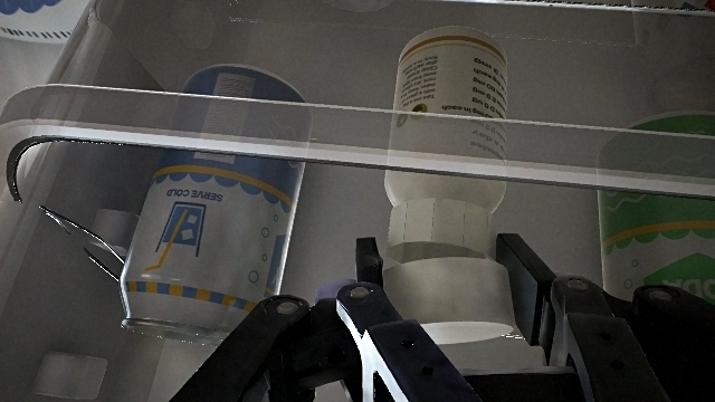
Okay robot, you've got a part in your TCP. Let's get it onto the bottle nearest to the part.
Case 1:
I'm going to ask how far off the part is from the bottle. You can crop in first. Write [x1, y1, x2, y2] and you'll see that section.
[310, 150, 560, 400]
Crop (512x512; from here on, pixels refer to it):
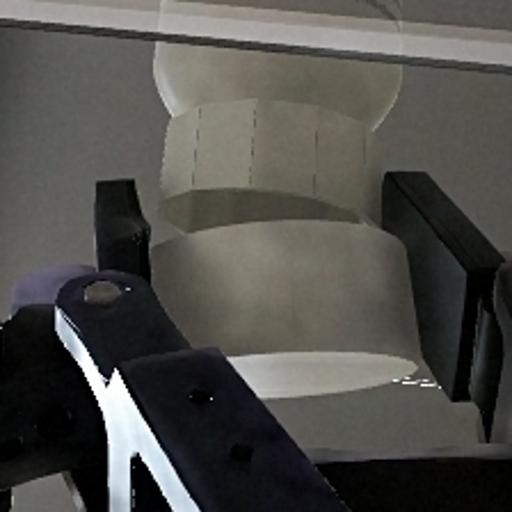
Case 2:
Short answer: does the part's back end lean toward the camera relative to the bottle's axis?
Yes
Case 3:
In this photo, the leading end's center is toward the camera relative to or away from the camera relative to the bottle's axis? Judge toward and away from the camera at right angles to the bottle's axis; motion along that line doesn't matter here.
Toward
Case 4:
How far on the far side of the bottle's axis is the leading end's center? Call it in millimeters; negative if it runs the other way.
-5
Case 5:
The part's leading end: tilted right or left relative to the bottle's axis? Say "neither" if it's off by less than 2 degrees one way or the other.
Left
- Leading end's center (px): (265, 262)
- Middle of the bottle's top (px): (264, 224)
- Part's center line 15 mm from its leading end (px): (275, 355)
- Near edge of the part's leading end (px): (268, 220)
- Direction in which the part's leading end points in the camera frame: [-0.03, -0.90, 0.43]
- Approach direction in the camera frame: [0.14, -0.92, 0.37]
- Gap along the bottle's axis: 8 mm
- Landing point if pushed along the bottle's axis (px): (269, 216)
